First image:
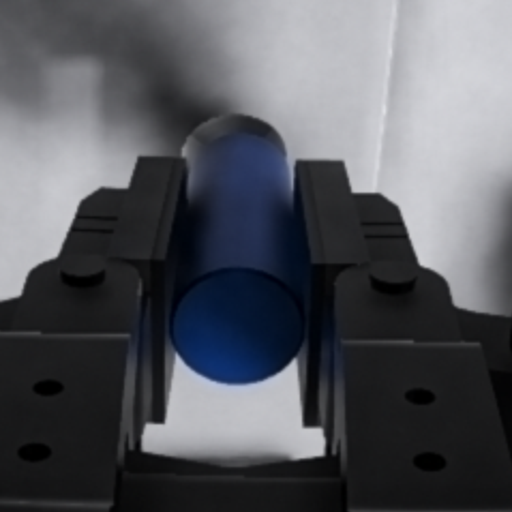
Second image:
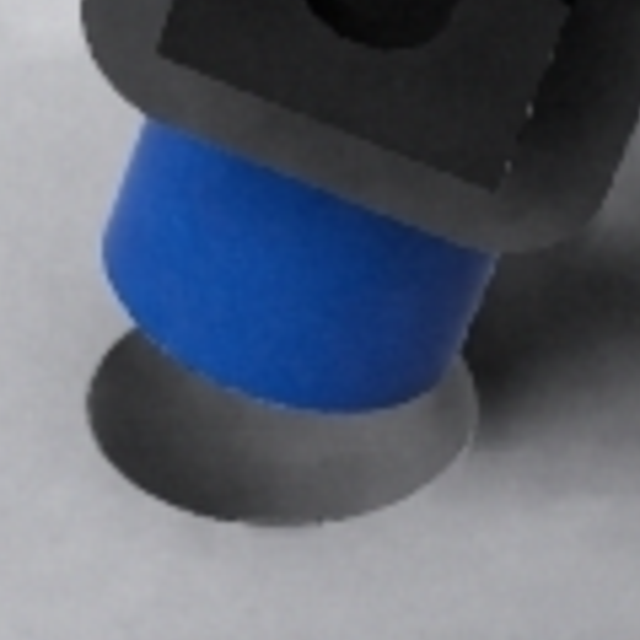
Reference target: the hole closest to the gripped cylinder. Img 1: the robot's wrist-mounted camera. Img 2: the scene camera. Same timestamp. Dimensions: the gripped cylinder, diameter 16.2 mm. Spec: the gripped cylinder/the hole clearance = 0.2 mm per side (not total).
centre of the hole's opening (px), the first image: (234, 157)
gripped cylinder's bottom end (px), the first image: (240, 180)
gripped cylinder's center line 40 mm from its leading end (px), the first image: (238, 295)
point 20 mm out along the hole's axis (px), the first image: (240, 237)
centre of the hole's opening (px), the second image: (282, 398)
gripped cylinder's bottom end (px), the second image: (279, 295)
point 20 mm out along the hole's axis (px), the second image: (283, 22)
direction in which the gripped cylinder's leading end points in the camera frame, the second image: [-0.31, 0.81, 0.50]
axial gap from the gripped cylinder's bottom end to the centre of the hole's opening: 0.006 m
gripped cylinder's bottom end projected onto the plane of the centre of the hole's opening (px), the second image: (279, 408)
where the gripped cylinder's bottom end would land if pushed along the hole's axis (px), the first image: (238, 157)

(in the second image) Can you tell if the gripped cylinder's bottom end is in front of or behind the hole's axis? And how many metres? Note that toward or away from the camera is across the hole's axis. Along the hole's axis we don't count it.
in front, 0.001 m

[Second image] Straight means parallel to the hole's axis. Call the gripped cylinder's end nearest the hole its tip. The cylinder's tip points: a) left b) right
a

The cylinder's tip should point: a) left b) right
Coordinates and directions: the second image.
b

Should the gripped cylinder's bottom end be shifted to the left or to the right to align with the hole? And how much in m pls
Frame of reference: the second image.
0.000 m
